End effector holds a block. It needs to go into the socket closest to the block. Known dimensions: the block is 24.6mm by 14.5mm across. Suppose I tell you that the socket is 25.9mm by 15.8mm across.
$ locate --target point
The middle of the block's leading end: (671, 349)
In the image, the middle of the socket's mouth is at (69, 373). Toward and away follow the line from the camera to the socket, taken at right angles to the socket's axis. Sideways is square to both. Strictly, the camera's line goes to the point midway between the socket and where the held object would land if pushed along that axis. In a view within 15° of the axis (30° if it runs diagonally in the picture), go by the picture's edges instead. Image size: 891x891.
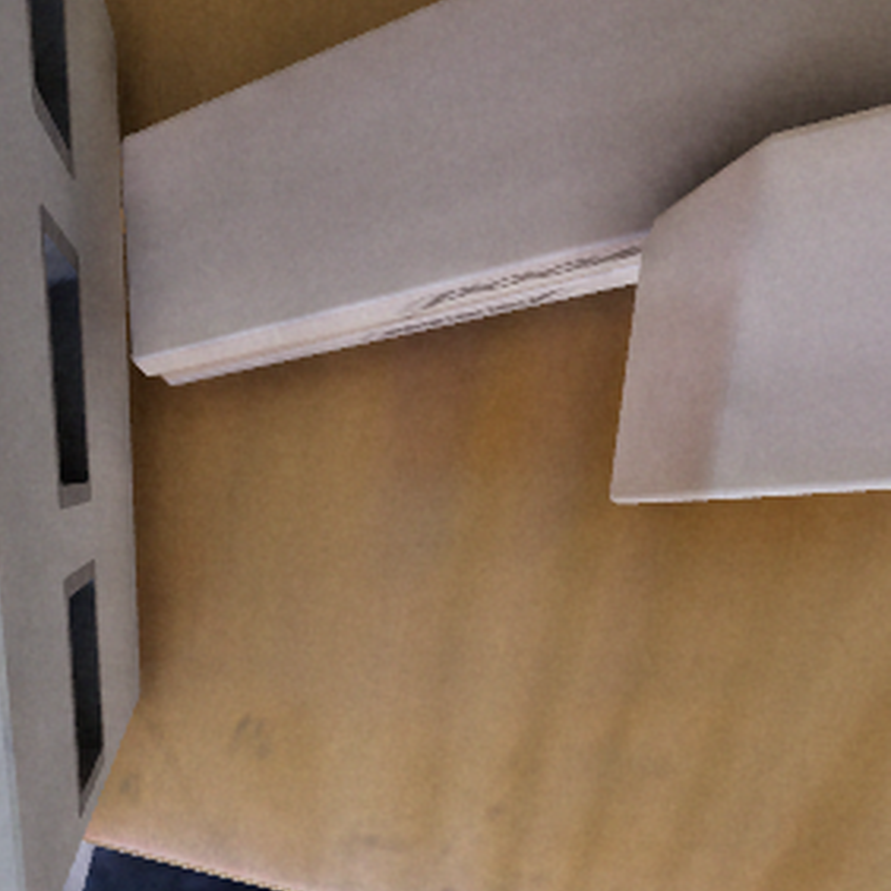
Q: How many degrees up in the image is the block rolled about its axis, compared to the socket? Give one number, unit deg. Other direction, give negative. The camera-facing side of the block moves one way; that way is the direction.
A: +5
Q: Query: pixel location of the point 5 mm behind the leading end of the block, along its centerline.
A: (770, 334)
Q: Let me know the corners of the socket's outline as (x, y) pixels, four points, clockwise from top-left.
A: (44, 232), (77, 272), (88, 482), (60, 486)
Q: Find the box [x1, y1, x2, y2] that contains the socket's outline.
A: [44, 232, 88, 486]
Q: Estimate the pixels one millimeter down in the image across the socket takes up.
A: 8.9
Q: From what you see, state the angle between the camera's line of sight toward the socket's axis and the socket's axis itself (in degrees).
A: 78°
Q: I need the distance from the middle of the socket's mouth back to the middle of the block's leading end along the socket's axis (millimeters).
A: 47.7 mm
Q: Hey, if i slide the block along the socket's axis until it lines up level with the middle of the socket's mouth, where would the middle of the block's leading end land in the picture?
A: (74, 449)
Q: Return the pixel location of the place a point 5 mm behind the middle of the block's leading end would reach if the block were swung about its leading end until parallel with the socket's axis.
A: (771, 332)
